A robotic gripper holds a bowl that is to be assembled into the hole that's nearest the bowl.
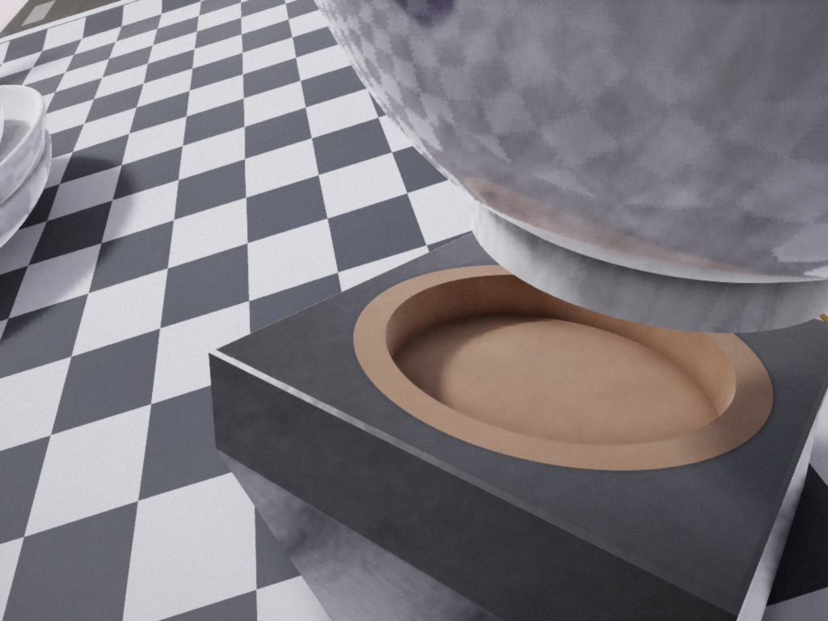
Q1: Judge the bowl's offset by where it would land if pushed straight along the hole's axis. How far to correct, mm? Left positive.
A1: 11.5 mm
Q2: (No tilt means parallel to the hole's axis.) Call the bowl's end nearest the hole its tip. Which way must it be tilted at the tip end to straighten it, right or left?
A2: right
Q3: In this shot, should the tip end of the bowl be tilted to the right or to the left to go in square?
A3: It should be tilted to the right.
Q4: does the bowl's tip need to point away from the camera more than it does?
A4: no
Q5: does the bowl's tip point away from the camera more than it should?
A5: yes
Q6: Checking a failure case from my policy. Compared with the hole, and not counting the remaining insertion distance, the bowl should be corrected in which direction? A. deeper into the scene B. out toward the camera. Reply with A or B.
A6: A
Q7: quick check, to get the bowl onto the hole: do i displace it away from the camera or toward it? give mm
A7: away from the camera, 24.5 mm
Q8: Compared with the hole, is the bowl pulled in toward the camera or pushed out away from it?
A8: Pulled in
